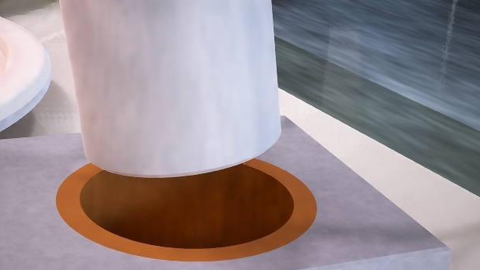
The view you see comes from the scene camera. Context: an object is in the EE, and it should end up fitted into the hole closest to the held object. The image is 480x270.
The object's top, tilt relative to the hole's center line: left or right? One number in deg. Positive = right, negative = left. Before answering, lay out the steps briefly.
Lower end at [183, 143]
20 mm back along its center line: [171, 42]
If it were straight, that would be at [187, 43]
The difference has a component of 16.2 px left
At about 5.37 px/mm, that's 16.2 / 5.37 = 3.0 mm
Its top leans asin(3.0 / 20) = 9° that way, so its lower end points right
So: -9
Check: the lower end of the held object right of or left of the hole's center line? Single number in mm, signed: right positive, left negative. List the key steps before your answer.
Lower end at [183, 143], hole at [187, 196]
Gap along the axis ≈ 10.9 mm
Pushed straight in, it lands at [181, 193]
Its miss has a component of 6.0 px left
Scale that way ≈ 5.02 px/mm
Offset = 6.0 / 5.02 = 1.2 mm
So: -1.2
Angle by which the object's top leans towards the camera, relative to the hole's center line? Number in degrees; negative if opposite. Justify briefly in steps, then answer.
If it were straight, the object would be seen about 68° from end-on
It's seen about 71° from end-on
Its top leans 71 - 68 = 3° farther from the camera, so its lower end points closer to the camera
So: -3
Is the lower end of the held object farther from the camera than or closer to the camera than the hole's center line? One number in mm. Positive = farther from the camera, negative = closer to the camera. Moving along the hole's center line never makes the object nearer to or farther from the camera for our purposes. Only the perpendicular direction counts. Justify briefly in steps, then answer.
Lower end at [183, 143], hole at [187, 196]
Gap along the axis ≈ 10.9 mm
Pushed straight in, it lands at [181, 193]
Its miss has a component of 2.7 px farther from the camera
Scale that way ≈ 2.16 px/mm
Offset = 2.7 / 2.16 = 1.2 mm
So: 1.2
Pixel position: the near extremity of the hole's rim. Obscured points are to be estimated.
[185, 248]
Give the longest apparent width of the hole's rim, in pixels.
214
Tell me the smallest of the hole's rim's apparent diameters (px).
93
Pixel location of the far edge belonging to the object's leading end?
[185, 114]
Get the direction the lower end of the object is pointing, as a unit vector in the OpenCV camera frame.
[0.10, 0.93, 0.35]
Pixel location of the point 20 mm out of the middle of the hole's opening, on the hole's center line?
[191, 101]
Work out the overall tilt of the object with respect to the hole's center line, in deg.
9
